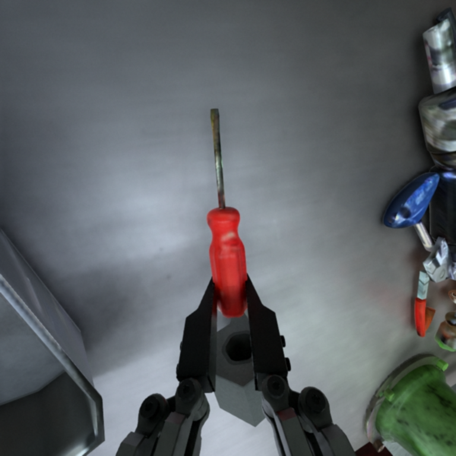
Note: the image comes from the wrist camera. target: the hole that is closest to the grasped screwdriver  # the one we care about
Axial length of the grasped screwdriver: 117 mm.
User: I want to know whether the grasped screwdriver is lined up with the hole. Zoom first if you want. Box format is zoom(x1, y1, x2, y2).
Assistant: zoom(120, 210, 320, 410)
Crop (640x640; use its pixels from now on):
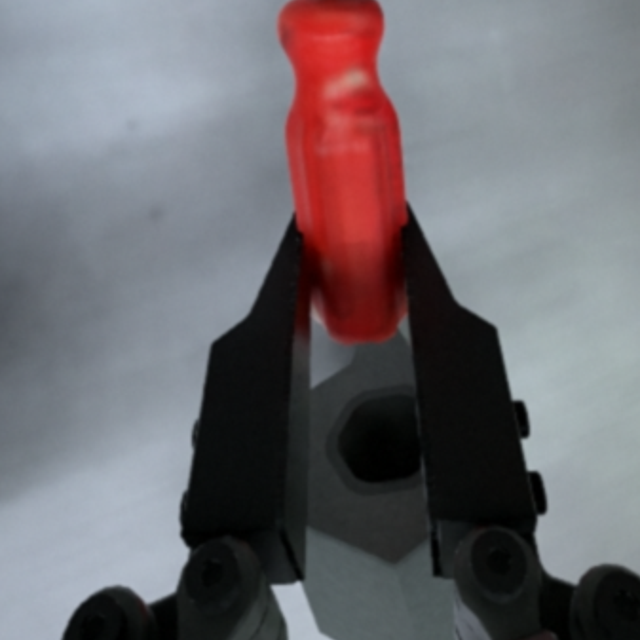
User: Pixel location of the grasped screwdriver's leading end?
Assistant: (363, 321)
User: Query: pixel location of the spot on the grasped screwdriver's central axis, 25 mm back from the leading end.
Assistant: (351, 214)
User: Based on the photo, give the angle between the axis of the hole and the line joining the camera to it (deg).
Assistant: 42
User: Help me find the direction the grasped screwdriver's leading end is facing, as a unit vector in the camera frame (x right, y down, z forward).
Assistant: [0.10, 0.94, 0.32]
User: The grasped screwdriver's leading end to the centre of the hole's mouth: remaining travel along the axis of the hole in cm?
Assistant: 3.08 cm
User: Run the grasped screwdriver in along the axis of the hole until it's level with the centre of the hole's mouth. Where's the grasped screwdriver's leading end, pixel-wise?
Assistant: (394, 432)
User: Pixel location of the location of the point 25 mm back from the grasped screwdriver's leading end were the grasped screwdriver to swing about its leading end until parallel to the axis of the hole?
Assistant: (334, 218)
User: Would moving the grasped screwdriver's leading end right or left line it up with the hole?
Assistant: left
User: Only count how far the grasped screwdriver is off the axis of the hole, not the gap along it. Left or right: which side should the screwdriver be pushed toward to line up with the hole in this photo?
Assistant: left
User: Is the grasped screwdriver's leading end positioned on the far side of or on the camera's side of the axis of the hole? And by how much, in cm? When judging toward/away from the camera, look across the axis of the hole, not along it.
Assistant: 0.02 cm to the far side
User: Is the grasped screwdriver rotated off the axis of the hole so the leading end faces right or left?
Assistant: left
